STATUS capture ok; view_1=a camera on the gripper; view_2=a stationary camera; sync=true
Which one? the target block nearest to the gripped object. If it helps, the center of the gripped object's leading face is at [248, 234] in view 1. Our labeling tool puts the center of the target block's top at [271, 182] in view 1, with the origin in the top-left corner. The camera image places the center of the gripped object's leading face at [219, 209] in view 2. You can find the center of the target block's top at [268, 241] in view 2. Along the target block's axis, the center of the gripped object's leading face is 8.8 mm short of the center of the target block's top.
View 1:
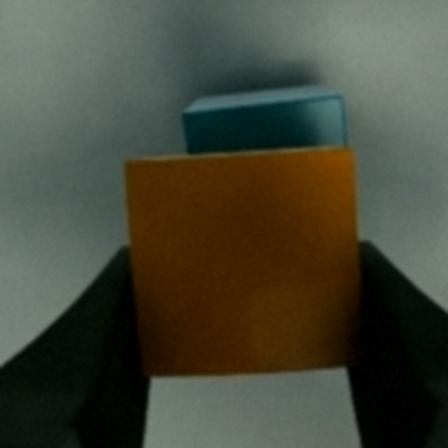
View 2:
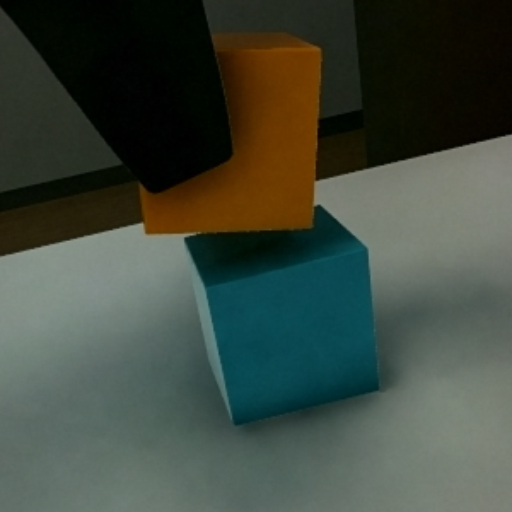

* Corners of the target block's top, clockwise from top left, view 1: [180, 112], [344, 94], [356, 248], [202, 265]
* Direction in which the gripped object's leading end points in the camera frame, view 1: [-0.03, 0.01, 1.00]
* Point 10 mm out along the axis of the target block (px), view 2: [262, 203]
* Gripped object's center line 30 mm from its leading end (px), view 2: [219, 85]
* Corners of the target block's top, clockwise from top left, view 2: [181, 235], [321, 203], [369, 247], [204, 286]
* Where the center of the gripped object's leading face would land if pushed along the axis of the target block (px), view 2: [225, 241]
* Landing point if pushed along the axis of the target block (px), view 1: [248, 223]

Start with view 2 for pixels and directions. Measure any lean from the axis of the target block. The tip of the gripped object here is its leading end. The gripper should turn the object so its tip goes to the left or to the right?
So the tip goes to the right.

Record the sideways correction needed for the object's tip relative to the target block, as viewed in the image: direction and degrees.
Right, 10°

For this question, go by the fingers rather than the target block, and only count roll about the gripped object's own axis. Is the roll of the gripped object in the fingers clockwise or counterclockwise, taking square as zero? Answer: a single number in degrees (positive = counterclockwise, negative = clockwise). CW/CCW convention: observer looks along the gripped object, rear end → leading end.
3

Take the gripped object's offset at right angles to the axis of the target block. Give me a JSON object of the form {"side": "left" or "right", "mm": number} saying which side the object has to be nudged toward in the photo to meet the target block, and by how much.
{"side": "right", "mm": 10.9}

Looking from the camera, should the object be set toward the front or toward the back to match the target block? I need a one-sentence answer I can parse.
It should be set toward the front.

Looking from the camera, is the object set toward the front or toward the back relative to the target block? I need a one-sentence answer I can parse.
It is set toward the back.

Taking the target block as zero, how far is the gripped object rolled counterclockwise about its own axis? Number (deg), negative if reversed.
-3
